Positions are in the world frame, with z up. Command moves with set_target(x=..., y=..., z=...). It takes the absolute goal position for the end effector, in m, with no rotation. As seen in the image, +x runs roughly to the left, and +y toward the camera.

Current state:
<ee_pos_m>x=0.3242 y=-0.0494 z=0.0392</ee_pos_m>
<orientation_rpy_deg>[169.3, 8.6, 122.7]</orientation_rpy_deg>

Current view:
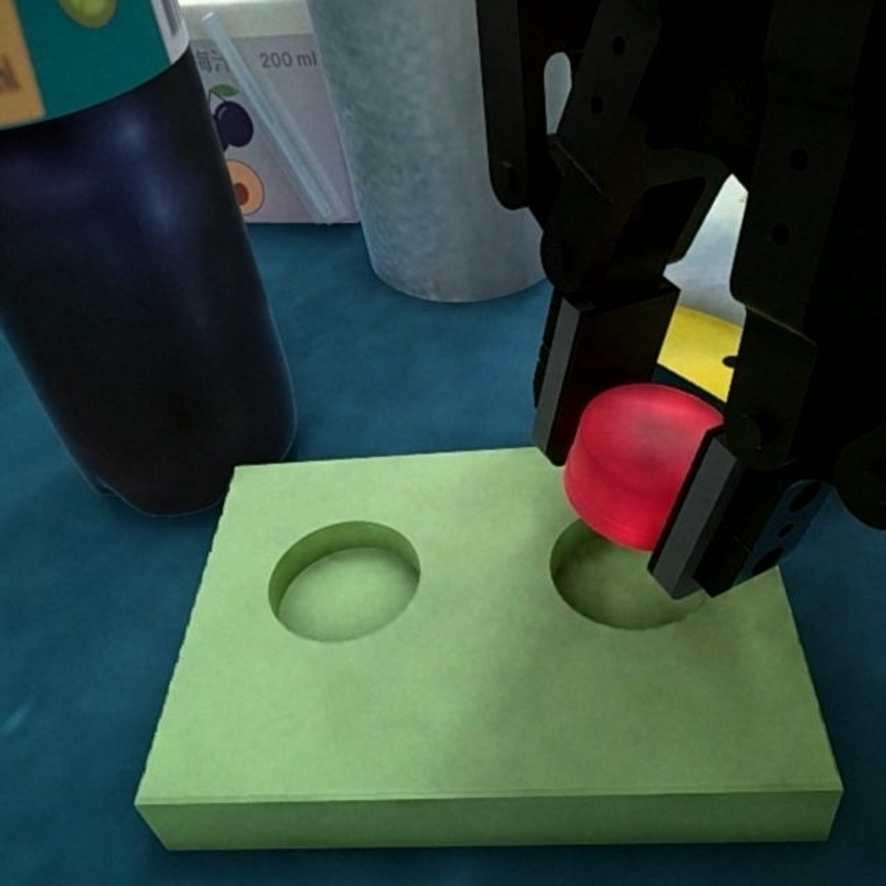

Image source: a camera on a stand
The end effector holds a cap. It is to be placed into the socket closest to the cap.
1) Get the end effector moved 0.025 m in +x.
set_target(x=0.3492, y=-0.0494, z=0.0392)
